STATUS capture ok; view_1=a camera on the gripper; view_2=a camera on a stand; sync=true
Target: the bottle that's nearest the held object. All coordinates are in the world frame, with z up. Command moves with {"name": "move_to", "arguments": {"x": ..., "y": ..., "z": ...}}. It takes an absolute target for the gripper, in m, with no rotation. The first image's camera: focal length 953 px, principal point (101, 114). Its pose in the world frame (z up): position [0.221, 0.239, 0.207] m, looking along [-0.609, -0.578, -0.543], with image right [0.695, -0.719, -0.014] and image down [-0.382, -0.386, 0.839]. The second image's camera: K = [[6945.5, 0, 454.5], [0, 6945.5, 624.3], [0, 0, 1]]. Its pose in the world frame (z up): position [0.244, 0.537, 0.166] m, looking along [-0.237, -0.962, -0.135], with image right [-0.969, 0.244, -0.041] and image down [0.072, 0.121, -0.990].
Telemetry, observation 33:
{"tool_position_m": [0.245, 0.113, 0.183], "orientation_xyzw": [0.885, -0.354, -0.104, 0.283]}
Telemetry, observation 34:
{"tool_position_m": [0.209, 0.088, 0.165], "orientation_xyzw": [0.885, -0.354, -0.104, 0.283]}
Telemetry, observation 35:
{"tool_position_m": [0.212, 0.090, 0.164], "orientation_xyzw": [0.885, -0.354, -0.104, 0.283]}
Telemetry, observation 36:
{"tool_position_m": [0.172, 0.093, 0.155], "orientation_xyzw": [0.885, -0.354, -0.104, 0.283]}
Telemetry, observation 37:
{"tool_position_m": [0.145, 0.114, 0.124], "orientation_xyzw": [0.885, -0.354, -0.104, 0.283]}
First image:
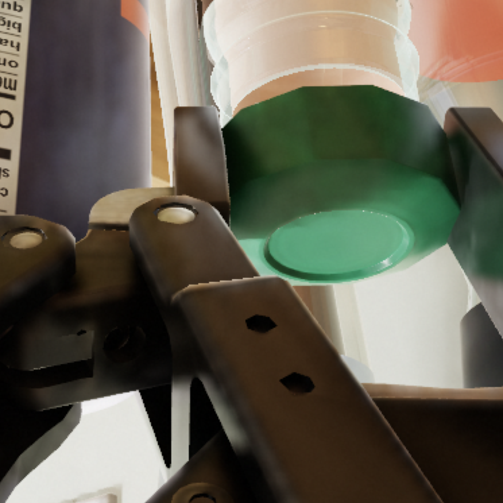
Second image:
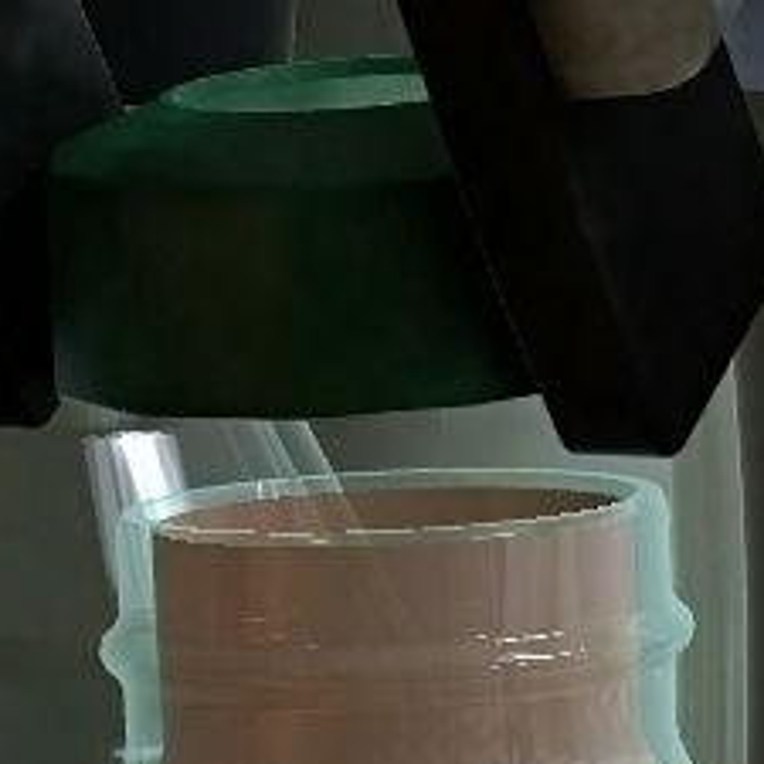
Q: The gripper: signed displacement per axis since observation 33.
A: [-0.100, 0.001, -0.059]
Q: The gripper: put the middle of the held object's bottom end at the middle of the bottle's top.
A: {"name": "move_to", "arguments": {"x": 0.144, "y": 0.112, "z": 0.115}}
